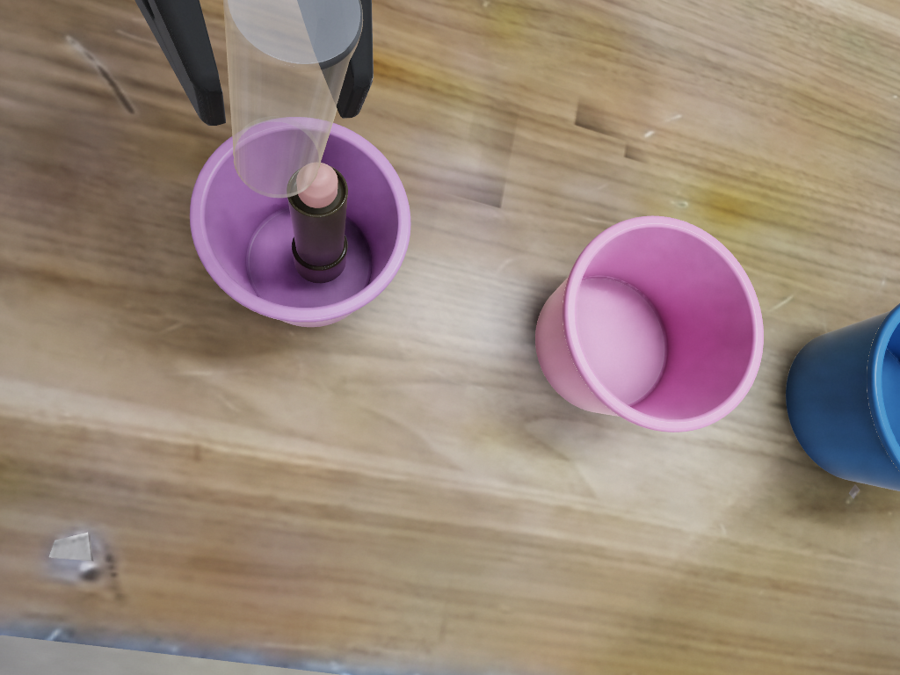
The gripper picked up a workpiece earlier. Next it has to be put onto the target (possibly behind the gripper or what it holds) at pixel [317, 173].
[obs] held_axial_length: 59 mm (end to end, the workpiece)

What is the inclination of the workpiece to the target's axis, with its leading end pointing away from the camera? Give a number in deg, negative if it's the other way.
7
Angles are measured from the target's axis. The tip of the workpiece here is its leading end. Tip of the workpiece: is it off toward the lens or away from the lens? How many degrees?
Away from the lens, 7°
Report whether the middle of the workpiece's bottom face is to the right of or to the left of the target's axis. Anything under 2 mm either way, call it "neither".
Left
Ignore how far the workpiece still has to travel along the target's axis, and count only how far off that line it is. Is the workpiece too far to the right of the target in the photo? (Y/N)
N
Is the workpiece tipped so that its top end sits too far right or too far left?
right
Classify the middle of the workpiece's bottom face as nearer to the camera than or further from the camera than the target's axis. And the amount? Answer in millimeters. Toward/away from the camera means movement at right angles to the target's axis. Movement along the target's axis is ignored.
Further, 3 mm
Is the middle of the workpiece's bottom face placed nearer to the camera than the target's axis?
No
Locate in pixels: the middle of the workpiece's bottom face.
(277, 159)
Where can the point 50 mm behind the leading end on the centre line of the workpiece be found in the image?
(288, 43)
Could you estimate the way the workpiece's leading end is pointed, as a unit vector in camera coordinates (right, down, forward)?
[-0.33, 0.07, 0.94]
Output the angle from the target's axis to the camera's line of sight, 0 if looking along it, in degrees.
26°
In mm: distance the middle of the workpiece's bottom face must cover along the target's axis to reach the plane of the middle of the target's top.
2 mm
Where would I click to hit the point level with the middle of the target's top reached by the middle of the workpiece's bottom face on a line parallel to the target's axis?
(278, 162)
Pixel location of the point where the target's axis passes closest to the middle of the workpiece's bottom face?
(316, 170)
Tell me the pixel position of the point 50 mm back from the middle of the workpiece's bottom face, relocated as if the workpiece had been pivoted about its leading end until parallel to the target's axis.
(245, 8)
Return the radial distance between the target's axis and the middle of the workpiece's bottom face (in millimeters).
10 mm
